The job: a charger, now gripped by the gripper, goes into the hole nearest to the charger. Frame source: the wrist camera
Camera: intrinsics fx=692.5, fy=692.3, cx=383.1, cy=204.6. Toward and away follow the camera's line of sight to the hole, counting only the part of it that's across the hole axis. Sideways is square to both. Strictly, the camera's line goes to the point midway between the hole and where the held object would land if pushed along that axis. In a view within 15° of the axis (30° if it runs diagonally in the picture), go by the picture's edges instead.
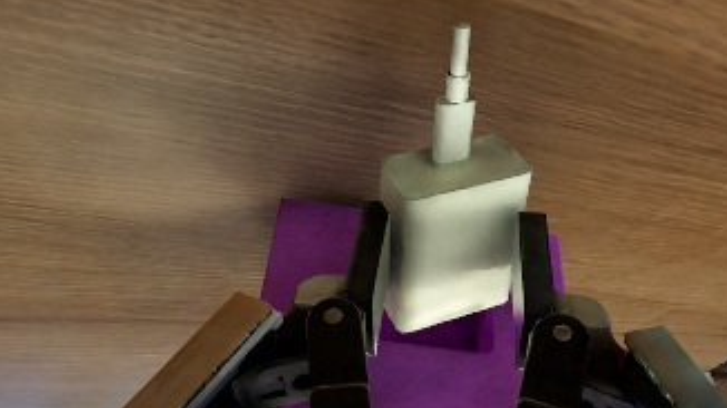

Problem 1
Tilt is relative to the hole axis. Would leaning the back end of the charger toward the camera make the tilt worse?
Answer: No

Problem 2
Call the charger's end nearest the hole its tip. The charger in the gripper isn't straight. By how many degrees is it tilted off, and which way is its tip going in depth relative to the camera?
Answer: 11°, tip toward the camera

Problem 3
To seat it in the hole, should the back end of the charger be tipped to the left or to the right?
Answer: right

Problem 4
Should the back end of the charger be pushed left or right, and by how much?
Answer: Right, 11°

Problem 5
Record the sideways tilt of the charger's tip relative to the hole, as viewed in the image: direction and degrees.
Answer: Right, 11°

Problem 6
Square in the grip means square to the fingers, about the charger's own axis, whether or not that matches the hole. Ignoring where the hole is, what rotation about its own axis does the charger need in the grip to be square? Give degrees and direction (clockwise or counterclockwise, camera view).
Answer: 30° clockwise

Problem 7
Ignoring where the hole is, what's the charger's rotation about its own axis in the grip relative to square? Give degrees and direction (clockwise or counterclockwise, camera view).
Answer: 30° counterclockwise

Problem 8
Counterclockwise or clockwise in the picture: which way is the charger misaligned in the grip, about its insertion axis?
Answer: counterclockwise

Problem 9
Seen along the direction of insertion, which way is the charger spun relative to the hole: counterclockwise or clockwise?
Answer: It's spun counterclockwise.

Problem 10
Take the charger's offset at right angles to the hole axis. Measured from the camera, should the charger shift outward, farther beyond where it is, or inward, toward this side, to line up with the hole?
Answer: Outward

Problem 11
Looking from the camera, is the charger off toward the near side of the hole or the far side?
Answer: Near side

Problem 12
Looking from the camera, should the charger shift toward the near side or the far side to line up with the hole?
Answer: Far side
